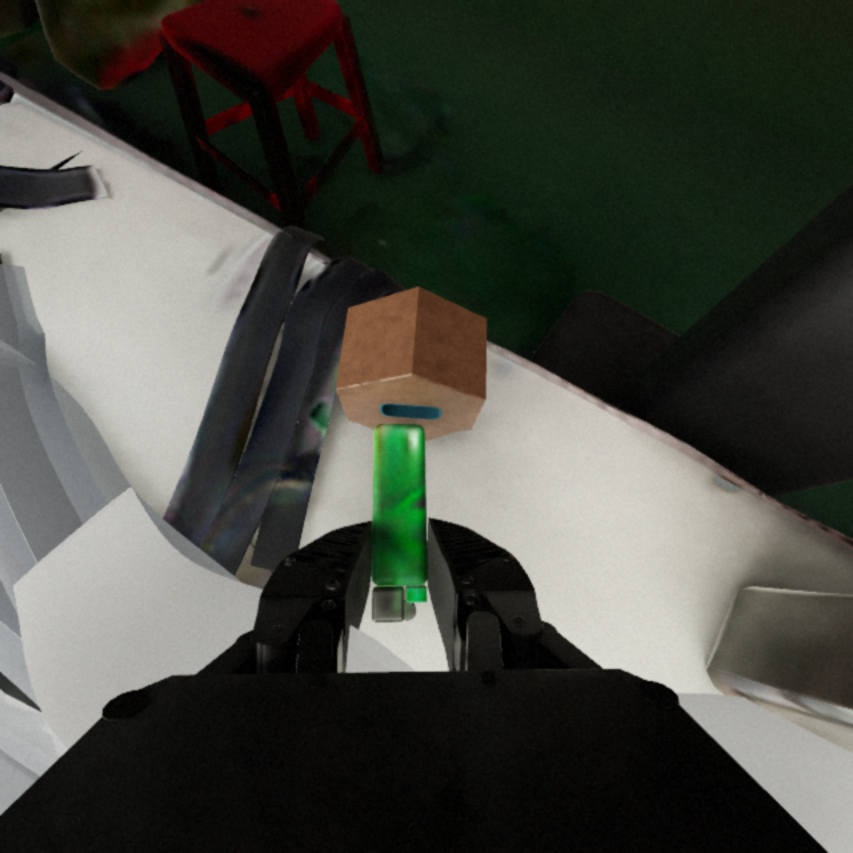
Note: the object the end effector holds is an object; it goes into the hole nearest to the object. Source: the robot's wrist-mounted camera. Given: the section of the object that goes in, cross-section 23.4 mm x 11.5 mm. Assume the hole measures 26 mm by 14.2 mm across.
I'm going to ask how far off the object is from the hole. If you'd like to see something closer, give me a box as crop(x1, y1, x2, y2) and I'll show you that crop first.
crop(260, 360, 530, 630)
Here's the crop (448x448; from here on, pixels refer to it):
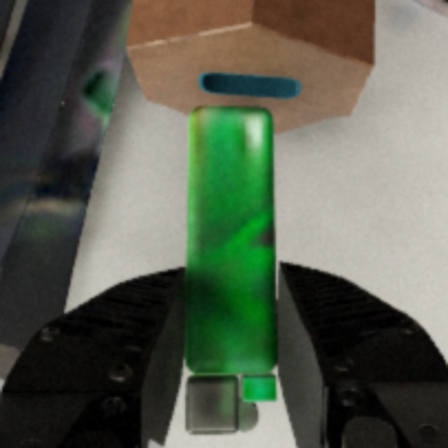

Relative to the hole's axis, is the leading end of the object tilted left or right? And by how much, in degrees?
4.0° left

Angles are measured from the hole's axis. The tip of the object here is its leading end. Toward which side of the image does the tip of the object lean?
Left

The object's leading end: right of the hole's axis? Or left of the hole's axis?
Left

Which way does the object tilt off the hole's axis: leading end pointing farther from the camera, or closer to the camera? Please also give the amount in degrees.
4.0° closer
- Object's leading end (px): [231, 108]
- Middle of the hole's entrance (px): [249, 86]
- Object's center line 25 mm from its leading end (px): [229, 199]
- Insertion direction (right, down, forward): [0.06, -0.93, 0.35]
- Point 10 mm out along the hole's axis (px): [246, 120]
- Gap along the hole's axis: 6 mm
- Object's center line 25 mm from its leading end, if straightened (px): [223, 197]
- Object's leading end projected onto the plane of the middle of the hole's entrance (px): [232, 88]
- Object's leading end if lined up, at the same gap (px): [248, 106]
